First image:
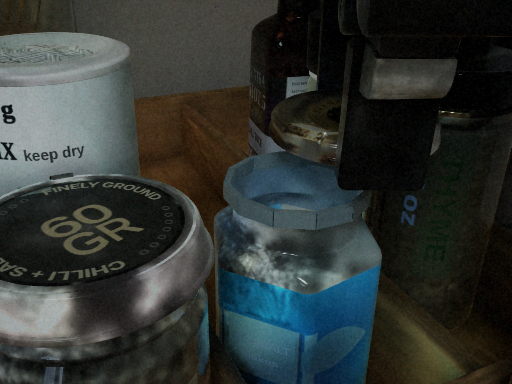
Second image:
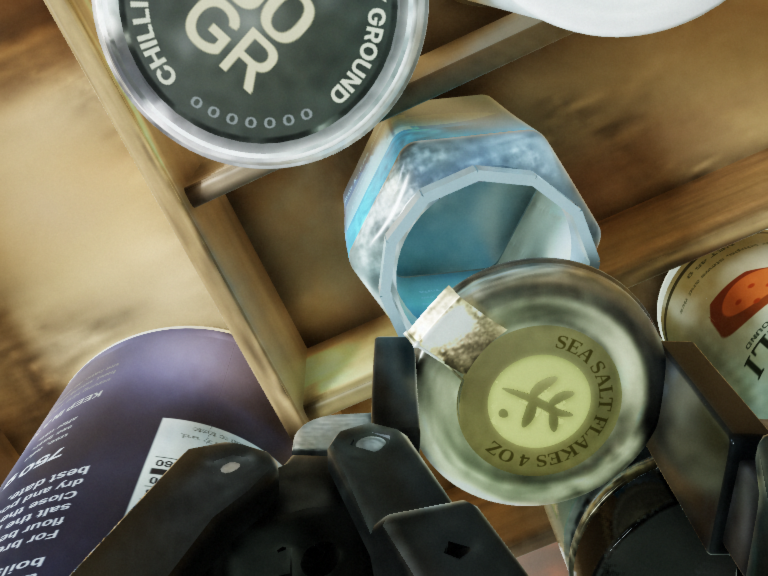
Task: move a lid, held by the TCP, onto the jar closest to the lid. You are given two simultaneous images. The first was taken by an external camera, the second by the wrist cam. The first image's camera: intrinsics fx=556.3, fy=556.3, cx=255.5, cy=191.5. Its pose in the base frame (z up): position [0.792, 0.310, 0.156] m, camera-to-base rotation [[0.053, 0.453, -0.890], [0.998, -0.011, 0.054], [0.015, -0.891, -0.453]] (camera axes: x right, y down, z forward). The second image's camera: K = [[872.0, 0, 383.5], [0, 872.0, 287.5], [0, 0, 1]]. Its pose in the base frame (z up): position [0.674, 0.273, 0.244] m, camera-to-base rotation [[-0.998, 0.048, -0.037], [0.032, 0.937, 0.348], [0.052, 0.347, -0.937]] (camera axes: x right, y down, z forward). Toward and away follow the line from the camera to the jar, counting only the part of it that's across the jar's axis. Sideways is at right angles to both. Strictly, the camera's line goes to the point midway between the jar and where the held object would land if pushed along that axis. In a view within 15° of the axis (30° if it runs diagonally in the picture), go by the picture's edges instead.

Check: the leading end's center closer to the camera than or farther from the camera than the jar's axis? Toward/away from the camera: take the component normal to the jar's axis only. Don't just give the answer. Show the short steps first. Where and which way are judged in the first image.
The first image: leading end at (352, 133), jar at (297, 178)
The second image: leading end at (531, 380), jar at (490, 279)
Let g be the gap along the axis, d the offset away from the first image's camera, and s the offset to the right in the first image
s ≈ 15.0 mm
In the first image it looks 14.1 mm out along the axis: 0.9 g + 0.43 d - 0.02 s = 14.1
In the second image it looks -1.4 mm across the axis (right is positive): 0.81 d - 0.59 s = -1.4
Solving: g = 11.6 mm, d = 9.2 mm
Final answer: farther
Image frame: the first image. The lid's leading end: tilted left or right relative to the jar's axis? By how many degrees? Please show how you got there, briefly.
Leading end at (352, 133)
10 mm back along its center line: (355, 100)
If it were straight, that would be at (355, 100)
The difference has a component of 0.2 px left
At about 3.55 px/mm, that's 0.2 / 3.55 = 0.1 mm
Its tail end leans asin(0.1 / 10) = 1° that way, so its leading end points right
Final answer: right, 1°
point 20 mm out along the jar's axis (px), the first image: (300, 113)
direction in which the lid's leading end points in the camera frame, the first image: [-0.01, 0.88, 0.47]
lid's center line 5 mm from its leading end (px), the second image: (537, 393)
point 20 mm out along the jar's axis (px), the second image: (509, 318)
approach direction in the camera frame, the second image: [-0.05, -0.35, 0.94]
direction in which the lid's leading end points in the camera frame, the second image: [-0.04, -0.34, 0.94]
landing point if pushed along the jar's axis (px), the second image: (519, 355)
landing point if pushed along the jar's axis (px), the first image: (349, 169)
